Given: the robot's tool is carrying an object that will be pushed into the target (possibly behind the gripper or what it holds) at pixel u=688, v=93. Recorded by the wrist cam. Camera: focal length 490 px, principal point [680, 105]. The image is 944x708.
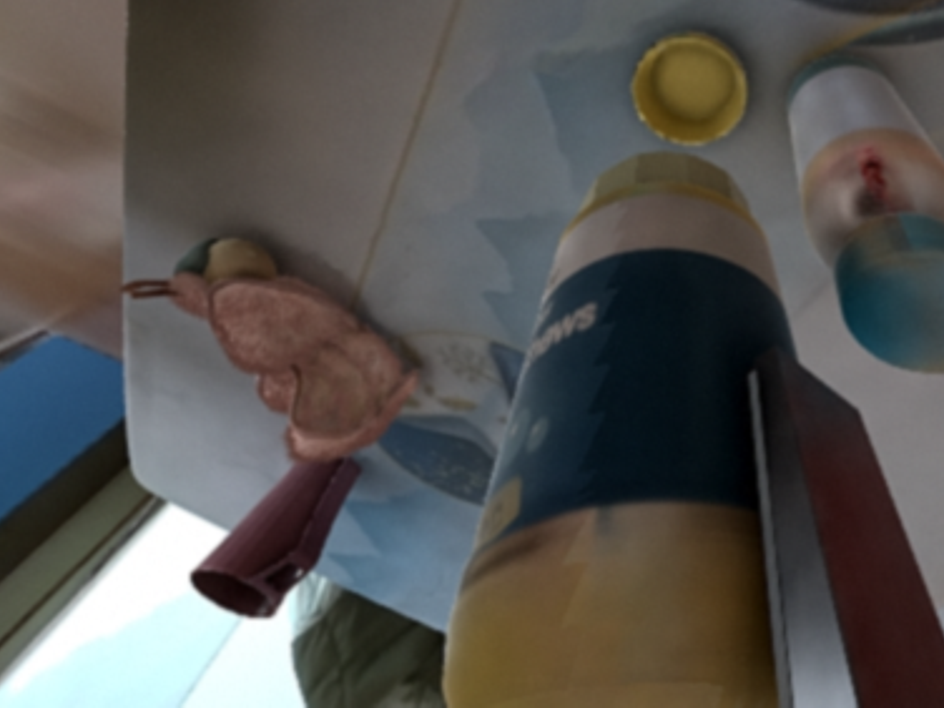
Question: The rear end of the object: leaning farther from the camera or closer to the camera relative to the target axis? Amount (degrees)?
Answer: 2.1 degrees farther
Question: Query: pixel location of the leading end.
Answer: [664, 218]
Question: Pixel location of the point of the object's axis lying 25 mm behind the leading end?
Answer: [664, 278]
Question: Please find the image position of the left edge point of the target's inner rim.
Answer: [636, 78]
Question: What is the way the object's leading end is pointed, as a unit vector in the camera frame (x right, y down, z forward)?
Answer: [-0.02, -0.47, 0.88]
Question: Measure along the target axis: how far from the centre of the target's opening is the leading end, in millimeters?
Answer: Hard to tell from this far: roughly 96 to 123 mm. A closer look would settle it.
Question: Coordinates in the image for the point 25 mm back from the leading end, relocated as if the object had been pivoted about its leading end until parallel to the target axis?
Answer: [650, 273]
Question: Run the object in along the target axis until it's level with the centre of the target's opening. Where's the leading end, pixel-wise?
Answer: [698, 94]
